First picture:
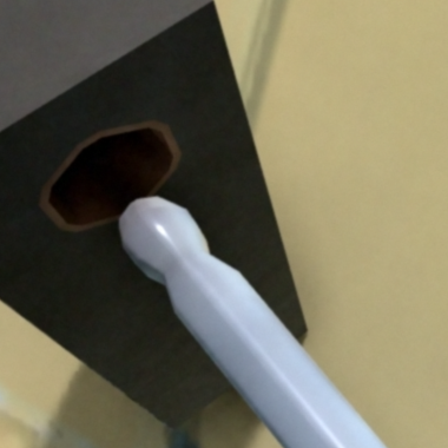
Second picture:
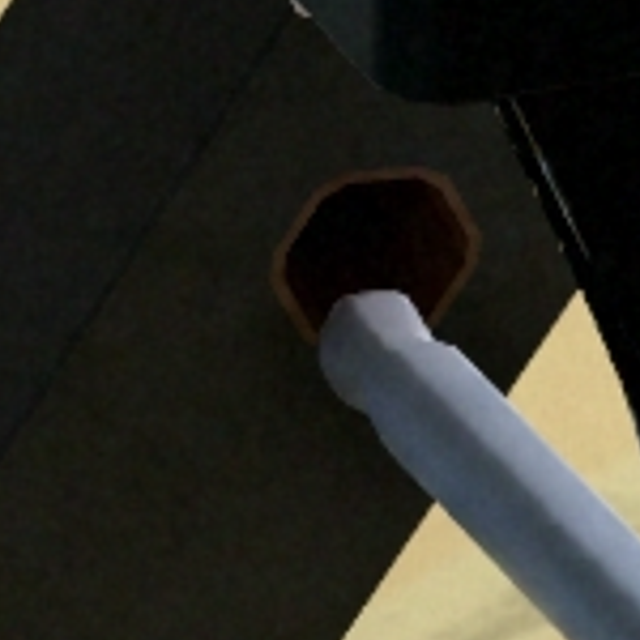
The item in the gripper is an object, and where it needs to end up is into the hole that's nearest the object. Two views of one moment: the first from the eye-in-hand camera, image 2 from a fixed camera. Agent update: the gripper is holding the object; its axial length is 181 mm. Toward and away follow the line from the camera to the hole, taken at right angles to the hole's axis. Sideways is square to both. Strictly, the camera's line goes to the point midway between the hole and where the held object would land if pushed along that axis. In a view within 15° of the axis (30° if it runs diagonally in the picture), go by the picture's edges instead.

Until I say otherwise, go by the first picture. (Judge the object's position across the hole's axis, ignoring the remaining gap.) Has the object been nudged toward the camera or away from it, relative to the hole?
Away from it
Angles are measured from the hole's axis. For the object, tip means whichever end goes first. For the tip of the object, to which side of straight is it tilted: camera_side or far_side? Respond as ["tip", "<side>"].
["tip", "far_side"]
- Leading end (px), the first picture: [144, 217]
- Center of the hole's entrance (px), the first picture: [114, 178]
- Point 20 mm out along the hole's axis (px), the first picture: [259, 355]
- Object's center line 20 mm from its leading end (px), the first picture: [274, 374]
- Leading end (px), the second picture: [356, 329]
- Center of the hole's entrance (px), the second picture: [375, 258]
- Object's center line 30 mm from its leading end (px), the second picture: [545, 525]
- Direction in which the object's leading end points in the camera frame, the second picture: [-0.39, -0.40, 0.83]
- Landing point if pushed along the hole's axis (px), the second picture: [345, 308]
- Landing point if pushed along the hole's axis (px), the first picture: [127, 196]
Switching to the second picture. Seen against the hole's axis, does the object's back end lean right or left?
Right
